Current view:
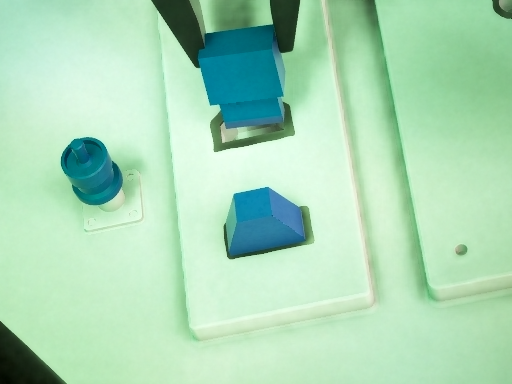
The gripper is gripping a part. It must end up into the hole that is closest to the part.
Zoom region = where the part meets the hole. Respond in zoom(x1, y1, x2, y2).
zoom(170, 30, 330, 190)
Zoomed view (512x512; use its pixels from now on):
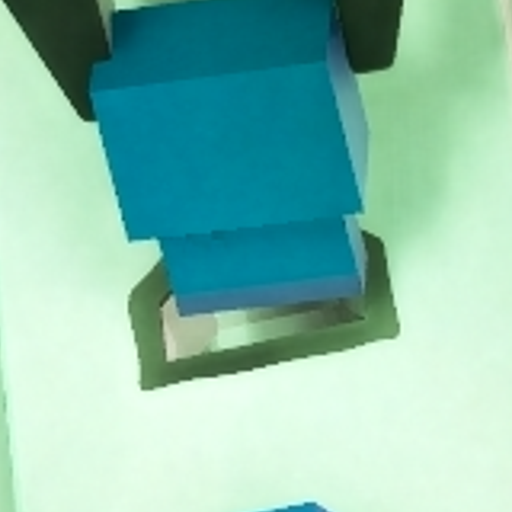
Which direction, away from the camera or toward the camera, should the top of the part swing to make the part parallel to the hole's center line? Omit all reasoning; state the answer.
toward
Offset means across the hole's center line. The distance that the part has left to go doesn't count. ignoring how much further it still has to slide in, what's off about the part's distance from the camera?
it's too close
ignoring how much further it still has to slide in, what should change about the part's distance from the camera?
make it farther
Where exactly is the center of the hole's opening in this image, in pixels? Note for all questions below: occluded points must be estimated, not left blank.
[260, 294]
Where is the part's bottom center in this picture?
[274, 279]
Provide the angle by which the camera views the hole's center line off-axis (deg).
34.8°
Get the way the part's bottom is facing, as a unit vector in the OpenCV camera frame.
[0.20, 0.77, 0.61]
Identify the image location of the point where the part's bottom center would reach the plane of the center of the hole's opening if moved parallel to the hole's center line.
[279, 293]
